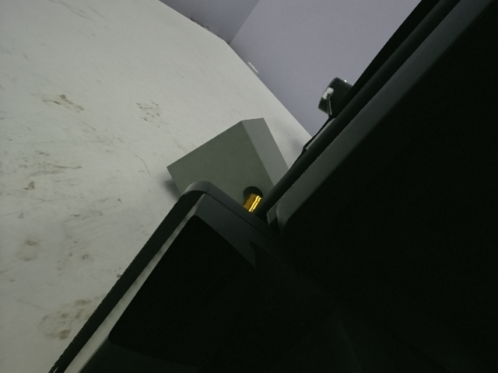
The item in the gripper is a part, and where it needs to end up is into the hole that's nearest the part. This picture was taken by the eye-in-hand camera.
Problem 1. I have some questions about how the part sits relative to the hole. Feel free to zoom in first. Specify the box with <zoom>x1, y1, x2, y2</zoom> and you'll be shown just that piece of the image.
<zoom>190, 160, 290, 260</zoom>
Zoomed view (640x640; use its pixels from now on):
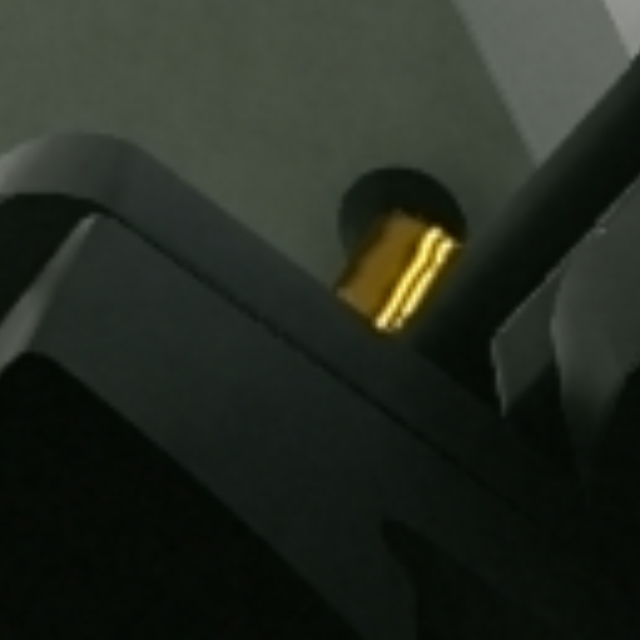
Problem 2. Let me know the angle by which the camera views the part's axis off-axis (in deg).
64°
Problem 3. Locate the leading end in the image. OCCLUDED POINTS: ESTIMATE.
(425, 245)
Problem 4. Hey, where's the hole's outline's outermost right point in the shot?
(469, 243)
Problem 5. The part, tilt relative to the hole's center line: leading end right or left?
Right
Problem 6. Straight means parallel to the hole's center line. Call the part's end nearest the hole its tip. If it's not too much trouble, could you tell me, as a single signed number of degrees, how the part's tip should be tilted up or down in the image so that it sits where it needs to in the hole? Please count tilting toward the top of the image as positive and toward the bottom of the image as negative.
-35°
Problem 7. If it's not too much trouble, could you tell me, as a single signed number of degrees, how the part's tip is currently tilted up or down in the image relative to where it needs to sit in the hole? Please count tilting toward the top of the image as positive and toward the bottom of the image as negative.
+35°
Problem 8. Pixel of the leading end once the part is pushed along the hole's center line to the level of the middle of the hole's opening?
(435, 235)
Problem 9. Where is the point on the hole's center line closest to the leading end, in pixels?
(391, 243)
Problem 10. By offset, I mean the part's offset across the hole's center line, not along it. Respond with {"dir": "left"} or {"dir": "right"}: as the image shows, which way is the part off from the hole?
{"dir": "right"}
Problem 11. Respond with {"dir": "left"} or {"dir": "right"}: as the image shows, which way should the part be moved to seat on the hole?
{"dir": "left"}
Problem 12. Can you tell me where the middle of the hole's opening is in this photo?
(402, 233)
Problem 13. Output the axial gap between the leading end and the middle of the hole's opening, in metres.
0.0027 m
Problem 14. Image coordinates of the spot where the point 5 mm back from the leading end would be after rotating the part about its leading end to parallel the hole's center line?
(405, 265)
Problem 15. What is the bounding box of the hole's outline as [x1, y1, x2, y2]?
[338, 166, 469, 299]
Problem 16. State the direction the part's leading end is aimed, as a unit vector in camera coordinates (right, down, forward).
[0.47, -0.75, 0.46]
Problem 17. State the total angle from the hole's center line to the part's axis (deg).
37°
